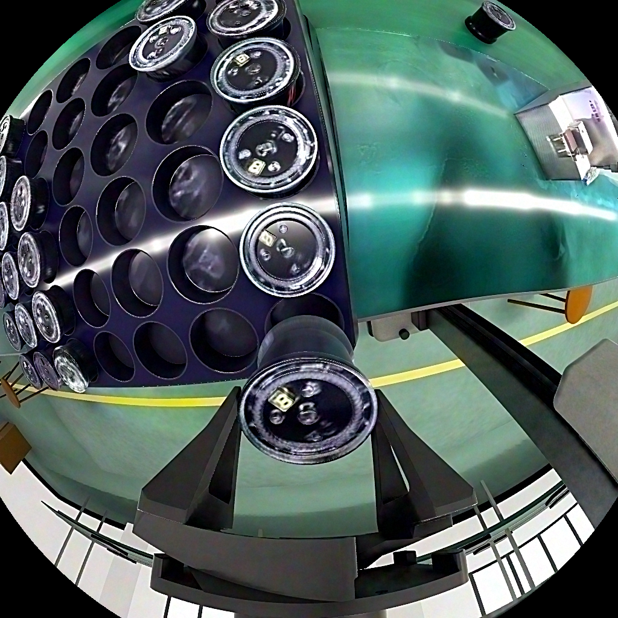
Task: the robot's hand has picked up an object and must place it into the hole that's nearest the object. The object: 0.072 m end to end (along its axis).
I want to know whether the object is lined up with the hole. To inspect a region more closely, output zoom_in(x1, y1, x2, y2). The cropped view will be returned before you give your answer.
zoom_in(200, 240, 460, 500)
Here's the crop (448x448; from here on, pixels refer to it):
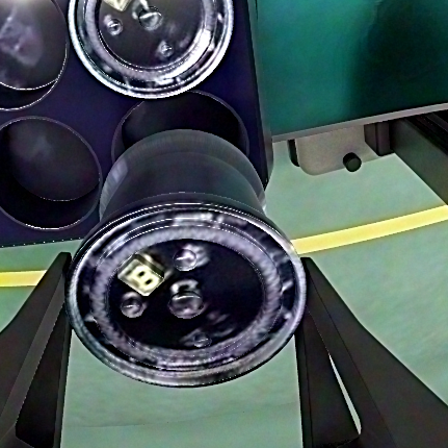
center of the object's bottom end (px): (182, 205)
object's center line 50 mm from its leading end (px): (184, 269)
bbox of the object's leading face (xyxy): [103, 128, 262, 271]
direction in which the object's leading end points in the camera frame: [-0.03, -0.24, 0.97]
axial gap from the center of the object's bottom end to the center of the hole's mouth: 54.6 mm
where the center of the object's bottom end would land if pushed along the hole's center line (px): (181, 153)
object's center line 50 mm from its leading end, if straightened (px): (185, 282)

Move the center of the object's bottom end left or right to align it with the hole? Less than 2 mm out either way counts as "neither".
neither

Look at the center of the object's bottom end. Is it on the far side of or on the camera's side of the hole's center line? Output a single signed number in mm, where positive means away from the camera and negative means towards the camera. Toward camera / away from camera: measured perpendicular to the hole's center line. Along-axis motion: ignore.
-0.4

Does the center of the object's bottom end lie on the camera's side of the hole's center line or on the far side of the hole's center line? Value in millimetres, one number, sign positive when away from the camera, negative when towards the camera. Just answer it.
-0.4

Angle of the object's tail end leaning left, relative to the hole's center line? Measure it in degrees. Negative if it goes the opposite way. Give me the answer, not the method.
0

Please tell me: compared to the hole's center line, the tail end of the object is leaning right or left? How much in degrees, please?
0 degrees

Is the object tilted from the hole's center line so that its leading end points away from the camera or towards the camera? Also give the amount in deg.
away, 6 degrees
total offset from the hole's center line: 0.6 mm
